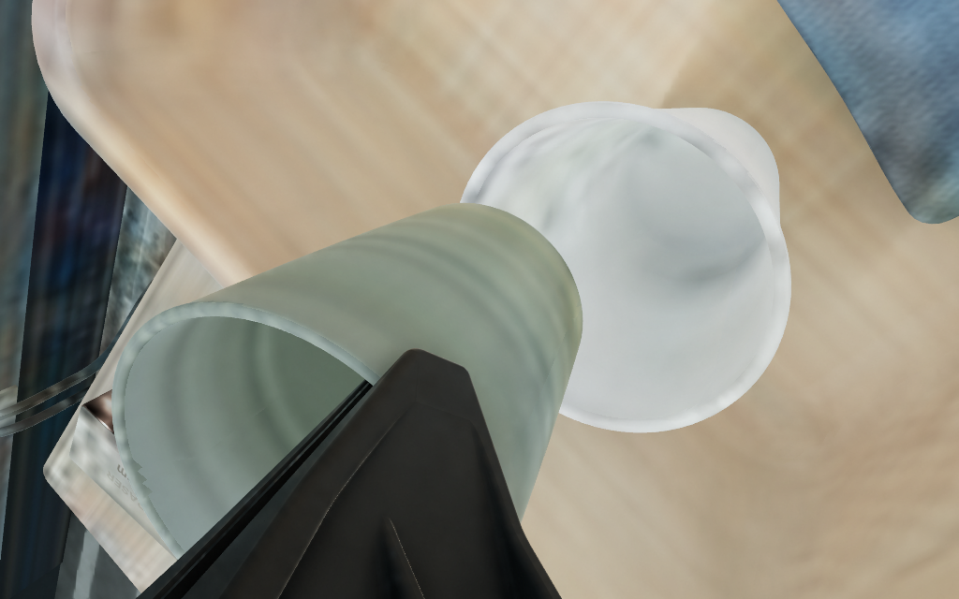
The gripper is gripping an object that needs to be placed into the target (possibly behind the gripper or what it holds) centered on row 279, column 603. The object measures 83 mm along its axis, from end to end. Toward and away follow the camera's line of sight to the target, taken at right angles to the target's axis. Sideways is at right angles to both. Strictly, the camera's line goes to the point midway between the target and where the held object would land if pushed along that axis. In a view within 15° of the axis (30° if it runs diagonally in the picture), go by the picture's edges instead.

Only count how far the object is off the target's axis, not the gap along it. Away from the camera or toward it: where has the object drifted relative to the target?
Away from it
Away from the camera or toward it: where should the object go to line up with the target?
Toward it
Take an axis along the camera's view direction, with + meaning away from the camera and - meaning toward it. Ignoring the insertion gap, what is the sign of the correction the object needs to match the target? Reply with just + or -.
-
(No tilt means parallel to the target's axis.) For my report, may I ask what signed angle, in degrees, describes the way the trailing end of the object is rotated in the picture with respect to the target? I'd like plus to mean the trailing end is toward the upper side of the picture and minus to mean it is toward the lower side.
-5°
